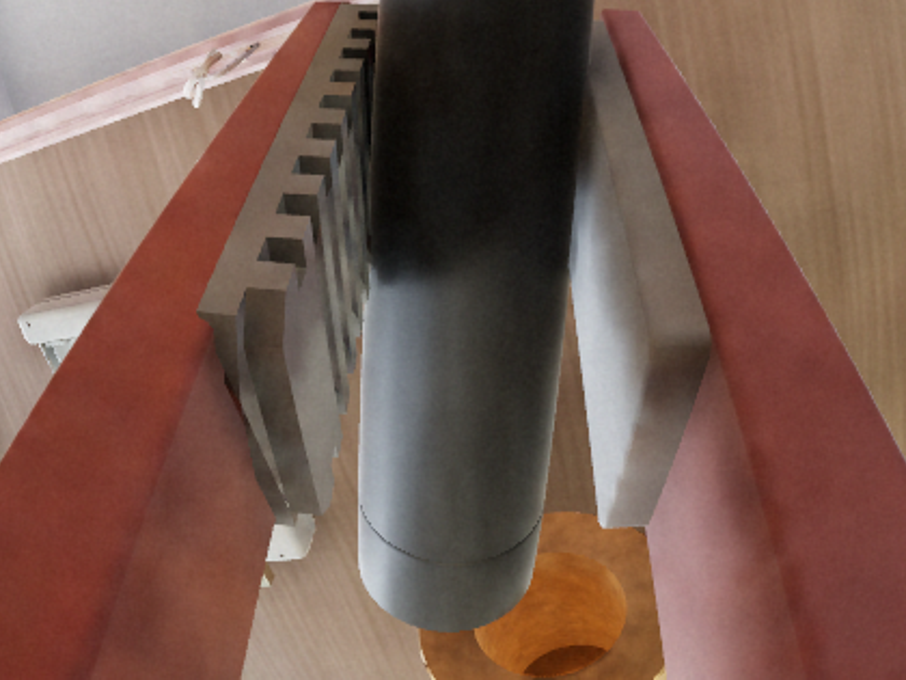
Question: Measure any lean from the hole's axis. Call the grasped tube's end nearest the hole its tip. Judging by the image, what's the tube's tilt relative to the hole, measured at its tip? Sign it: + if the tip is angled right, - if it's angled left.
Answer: -14°

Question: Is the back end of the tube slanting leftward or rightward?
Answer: It slants rightward.

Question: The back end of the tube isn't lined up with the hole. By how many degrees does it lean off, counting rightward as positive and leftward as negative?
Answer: +14°

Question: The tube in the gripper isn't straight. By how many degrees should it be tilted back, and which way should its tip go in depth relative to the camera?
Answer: 5°, tip toward the camera

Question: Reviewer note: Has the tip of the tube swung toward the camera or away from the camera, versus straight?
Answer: The tip has swung 5° away from the camera.

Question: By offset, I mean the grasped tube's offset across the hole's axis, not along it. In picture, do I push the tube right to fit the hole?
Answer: Yes

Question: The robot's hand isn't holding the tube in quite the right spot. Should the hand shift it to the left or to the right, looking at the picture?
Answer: It should shift it to the right.
